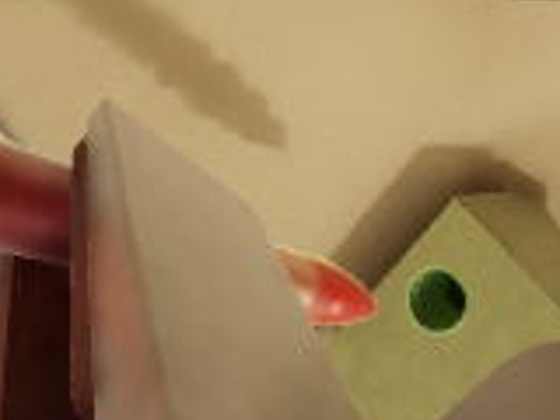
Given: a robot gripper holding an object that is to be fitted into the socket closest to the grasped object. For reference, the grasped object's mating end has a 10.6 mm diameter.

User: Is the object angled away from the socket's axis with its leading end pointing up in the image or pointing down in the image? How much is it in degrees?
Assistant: 13° down
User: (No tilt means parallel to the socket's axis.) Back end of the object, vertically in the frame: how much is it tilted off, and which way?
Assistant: 13°, up
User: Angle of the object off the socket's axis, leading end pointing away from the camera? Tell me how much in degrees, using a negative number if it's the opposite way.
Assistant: 9
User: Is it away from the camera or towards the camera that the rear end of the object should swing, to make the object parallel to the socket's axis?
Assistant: away
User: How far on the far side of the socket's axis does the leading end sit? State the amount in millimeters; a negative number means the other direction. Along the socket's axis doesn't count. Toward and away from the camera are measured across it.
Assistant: -1.8
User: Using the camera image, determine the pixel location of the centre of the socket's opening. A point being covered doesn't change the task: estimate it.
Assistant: (436, 301)
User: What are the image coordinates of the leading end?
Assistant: (367, 307)
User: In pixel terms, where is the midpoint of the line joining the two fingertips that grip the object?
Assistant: (123, 228)
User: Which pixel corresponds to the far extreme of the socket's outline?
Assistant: (410, 309)
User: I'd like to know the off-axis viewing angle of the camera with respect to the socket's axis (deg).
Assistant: 25
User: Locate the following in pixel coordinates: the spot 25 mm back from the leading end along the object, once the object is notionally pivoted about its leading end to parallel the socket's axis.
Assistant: (290, 330)
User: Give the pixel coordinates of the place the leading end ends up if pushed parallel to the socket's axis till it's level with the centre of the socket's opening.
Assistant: (439, 285)
